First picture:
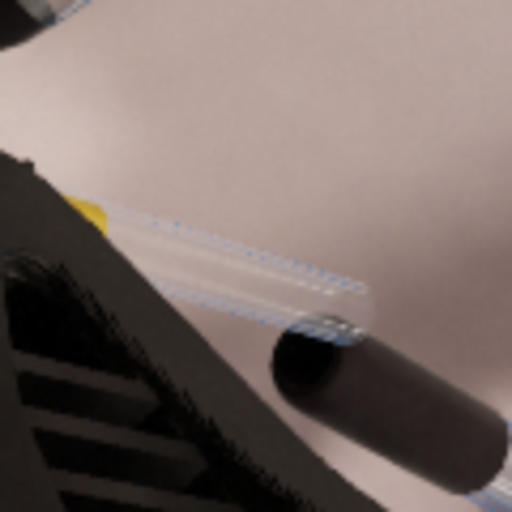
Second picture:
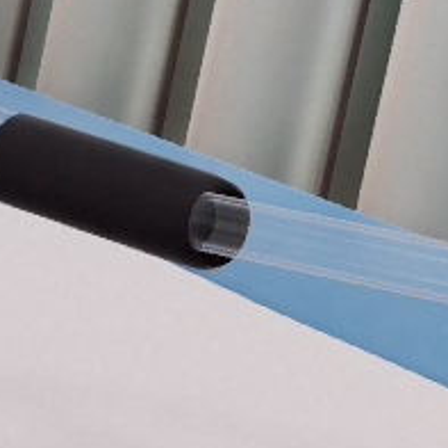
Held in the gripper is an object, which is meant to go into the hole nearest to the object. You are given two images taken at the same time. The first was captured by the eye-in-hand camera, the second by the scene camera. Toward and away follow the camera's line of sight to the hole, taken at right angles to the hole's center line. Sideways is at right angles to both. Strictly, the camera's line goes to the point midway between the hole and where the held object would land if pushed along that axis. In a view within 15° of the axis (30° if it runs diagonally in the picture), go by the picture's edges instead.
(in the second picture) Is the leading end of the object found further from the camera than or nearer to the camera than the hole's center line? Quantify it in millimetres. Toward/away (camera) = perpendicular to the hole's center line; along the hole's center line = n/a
6.8 mm nearer
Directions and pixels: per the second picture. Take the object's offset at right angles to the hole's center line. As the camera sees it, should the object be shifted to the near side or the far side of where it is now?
the far side
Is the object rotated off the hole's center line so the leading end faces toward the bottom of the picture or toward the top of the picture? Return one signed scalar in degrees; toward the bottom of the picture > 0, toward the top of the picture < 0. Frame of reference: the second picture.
8.6
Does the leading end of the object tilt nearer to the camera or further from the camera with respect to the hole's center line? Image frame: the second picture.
nearer
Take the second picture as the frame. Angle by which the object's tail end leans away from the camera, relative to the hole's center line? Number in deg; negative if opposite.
6.3
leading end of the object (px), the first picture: (350, 313)
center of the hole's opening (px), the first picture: (306, 356)
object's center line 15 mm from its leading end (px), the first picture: (232, 278)
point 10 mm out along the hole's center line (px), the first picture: (236, 315)
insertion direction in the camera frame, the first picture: [0.61, 0.36, 0.71]
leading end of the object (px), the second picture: (203, 221)
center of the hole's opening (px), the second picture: (222, 228)
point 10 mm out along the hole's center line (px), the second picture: (303, 260)
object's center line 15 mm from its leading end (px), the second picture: (343, 250)
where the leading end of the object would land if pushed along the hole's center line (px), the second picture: (183, 213)
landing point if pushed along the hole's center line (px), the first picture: (367, 324)
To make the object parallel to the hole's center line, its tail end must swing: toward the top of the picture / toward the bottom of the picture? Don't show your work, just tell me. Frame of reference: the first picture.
up
